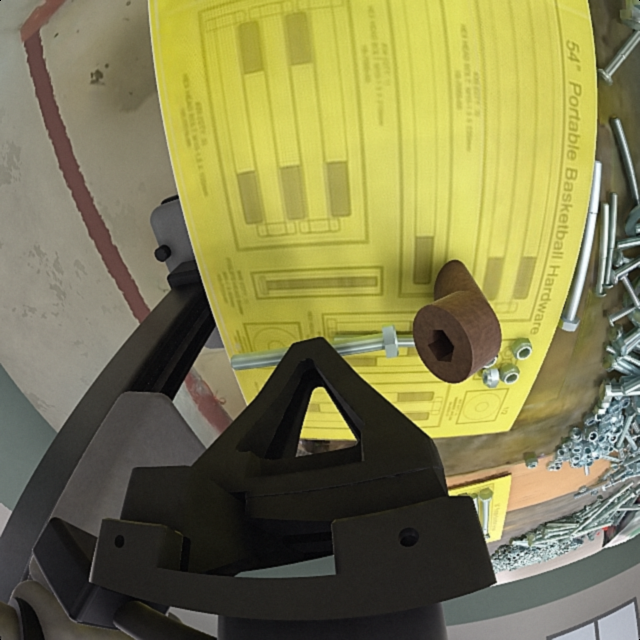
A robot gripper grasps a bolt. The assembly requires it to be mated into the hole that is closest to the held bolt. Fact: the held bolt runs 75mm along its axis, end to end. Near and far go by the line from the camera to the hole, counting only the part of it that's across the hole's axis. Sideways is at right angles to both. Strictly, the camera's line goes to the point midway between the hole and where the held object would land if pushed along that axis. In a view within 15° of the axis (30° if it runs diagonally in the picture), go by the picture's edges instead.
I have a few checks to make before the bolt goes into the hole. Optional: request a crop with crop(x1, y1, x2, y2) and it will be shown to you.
crop(300, 240, 490, 430)
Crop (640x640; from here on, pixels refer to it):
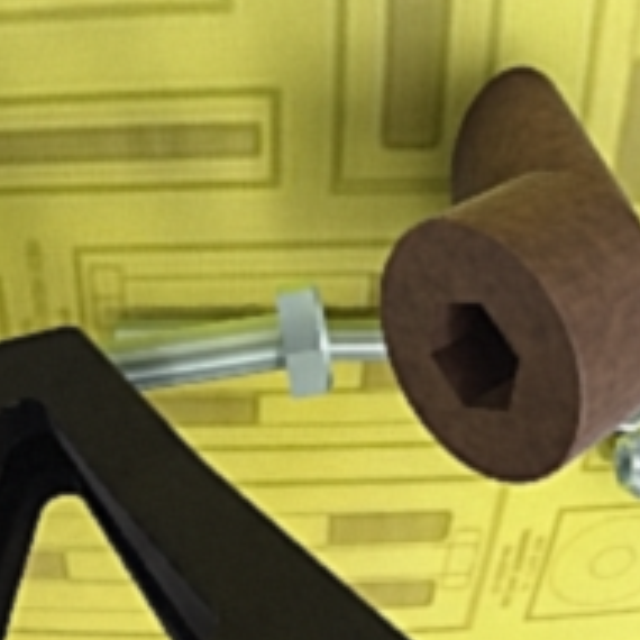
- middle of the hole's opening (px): (472, 356)
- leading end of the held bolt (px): (325, 334)
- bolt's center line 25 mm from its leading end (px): (128, 364)
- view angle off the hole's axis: 52 degrees
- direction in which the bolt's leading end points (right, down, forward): [0.96, -0.16, -0.21]
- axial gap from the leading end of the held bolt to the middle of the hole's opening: 13.1 mm
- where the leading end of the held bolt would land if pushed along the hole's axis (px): (402, 296)

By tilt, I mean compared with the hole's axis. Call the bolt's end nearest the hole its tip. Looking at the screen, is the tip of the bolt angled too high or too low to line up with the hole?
Too low

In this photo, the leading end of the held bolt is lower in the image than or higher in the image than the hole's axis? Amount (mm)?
higher, 10.9 mm

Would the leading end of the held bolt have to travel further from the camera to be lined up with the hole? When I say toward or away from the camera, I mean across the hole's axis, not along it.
no

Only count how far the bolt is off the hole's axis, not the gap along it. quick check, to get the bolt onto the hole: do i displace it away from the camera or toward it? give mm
toward the camera, 7.4 mm

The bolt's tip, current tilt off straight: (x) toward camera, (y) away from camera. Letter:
x

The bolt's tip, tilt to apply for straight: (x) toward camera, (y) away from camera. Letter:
y
